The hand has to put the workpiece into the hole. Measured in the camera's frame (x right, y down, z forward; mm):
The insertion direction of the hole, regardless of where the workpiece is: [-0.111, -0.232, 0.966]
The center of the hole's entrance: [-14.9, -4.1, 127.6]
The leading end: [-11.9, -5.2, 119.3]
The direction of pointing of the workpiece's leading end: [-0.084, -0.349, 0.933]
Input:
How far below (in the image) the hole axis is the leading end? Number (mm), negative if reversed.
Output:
-3.0
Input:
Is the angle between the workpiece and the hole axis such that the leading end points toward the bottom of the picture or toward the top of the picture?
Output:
Up
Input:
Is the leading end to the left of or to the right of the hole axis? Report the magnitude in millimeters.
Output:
Right, 2.1 mm
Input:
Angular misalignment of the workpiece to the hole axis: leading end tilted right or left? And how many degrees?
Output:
Right, 1°
